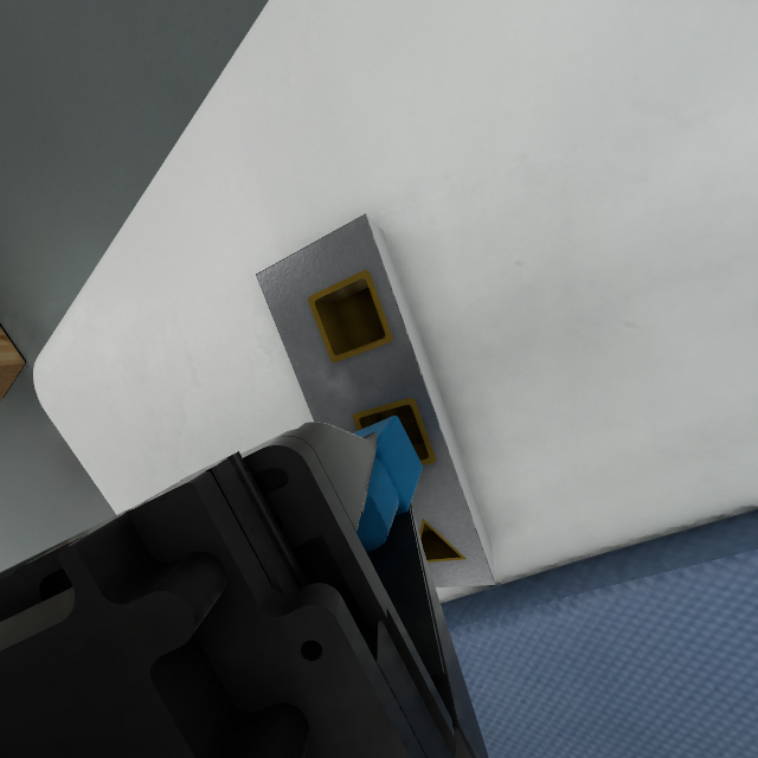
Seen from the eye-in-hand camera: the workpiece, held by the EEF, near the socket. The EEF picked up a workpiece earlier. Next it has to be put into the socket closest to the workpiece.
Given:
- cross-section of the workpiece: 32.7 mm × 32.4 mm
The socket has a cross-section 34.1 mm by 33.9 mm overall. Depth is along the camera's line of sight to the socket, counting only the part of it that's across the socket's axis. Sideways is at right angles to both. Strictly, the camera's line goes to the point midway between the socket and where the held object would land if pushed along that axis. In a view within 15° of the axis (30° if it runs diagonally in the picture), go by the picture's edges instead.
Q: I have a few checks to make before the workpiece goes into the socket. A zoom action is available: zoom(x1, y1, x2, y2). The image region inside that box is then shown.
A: zoom(350, 380, 470, 500)
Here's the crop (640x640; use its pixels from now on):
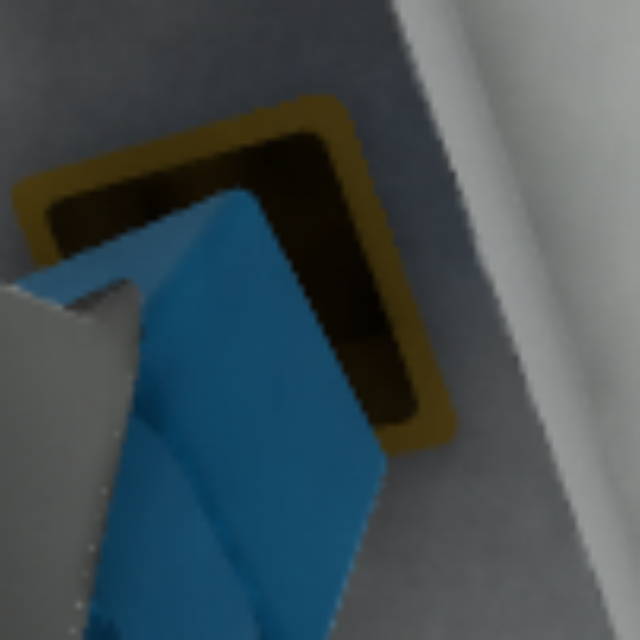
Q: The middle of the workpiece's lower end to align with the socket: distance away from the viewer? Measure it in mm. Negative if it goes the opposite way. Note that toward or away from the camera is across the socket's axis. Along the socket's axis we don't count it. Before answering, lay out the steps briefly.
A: Leading end at (182, 380), socket at (227, 308)
Gap along the axis ≈ 14.0 mm
Pushed straight in, it lands at (217, 325)
Its miss has a component of 19.9 px away from the viewer
Scale that way ≈ 8.07 px/mm
Offset = 19.9 / 8.07 = 2.5 mm
Answer: -2.5
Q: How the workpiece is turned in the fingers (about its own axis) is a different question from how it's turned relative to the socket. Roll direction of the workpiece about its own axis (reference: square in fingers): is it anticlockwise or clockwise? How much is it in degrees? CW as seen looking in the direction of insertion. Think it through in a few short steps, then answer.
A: Across its leading end, its midline runs from (111, 239) to (254, 520)
Square in the fingers, that would run from (112, 239) to (252, 521)
So it's rolled about 1° anticlockwise
Answer: 1 deg anticlockwise
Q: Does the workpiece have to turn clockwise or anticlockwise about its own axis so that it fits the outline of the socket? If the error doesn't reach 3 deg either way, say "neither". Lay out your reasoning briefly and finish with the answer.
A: Across its leading end, its midline runs from (111, 239) to (254, 520)
Matched to the socket, that would run from (129, 233) to (235, 525)
So it's rolled about 7° anticlockwise
Answer: Clockwise
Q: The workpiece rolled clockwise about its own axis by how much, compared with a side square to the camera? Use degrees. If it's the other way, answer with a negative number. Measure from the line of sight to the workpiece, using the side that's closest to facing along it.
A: 32
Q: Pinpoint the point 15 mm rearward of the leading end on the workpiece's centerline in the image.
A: (139, 447)
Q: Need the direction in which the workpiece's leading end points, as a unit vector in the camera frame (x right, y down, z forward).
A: [0.29, -0.19, 0.94]
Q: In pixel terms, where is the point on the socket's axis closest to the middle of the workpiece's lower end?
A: (194, 362)
